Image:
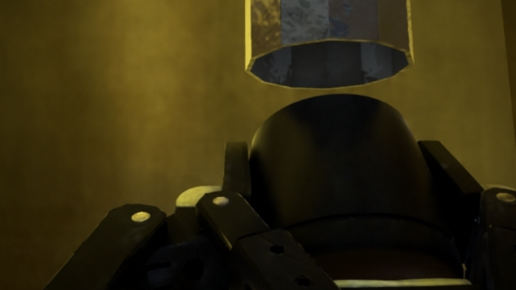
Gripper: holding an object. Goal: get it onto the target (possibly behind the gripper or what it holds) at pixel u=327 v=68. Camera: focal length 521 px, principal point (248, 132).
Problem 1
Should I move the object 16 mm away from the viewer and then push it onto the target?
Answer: No. That move goes the wrong way. Swing the object's back end 5° to the left and 27° away from the viewer, pivoting on its leading end. Move the object 16 mm toward the viewer. Then slide it straight on.
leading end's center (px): (329, 144)
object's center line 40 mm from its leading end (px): (346, 259)
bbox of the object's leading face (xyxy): [251, 92, 409, 186]
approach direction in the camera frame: [0.00, -0.98, 0.19]
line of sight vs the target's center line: 72°
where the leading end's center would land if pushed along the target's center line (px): (327, 83)
